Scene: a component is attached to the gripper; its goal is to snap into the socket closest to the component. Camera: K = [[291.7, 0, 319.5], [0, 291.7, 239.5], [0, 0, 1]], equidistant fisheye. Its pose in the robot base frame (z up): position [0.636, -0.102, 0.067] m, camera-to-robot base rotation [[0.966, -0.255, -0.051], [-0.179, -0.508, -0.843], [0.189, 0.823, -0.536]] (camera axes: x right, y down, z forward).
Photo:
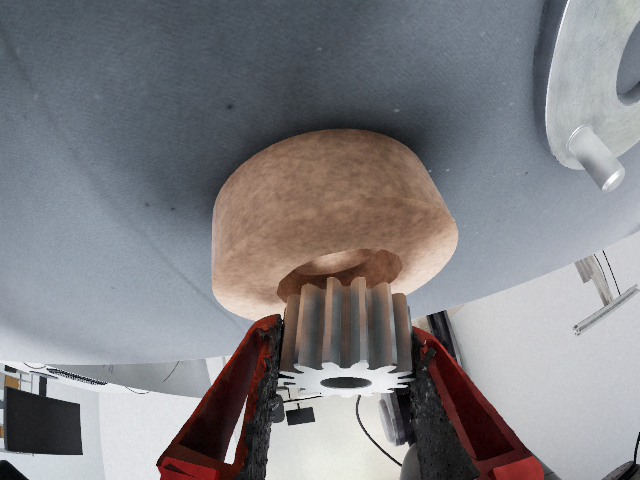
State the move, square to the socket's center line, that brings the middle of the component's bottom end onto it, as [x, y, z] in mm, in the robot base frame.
[0.3, 2.4, 0.0]

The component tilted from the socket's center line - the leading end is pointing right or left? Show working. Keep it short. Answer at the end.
Leading end at (347, 311)
20 mm back along its center line: (346, 367)
If it were straight, that would be at (360, 368)
The difference has a component of 13.5 px left
At about 3.2 px/mm, that's 13.5 / 3.2 = 4.2 mm
Its back end leans asin(4.2 / 20) = 12° that way, so its leading end points right
Answer: right

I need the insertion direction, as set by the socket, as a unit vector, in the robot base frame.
[0.00, 0.00, -1.00]

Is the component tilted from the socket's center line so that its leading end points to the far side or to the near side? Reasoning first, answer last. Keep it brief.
If it were straight, the component would be seen about 72° from end-on
It's seen about 61° from end-on
Its back end leans 72 - 61 = 11° to the near side, so its leading end points to the far side
Answer: far side

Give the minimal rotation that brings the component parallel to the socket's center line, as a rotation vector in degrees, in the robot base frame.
[12, 12, 0]
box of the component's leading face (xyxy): [285, 275, 409, 336]
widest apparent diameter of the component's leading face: 124 px
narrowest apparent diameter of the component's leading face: 61 px
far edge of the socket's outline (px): (346, 303)
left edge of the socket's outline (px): (279, 298)
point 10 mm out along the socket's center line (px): (347, 310)
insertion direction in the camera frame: [-0.19, -0.82, 0.54]
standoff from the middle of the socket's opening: 9.6 mm
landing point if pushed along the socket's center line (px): (340, 286)
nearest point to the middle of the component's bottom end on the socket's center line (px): (347, 309)
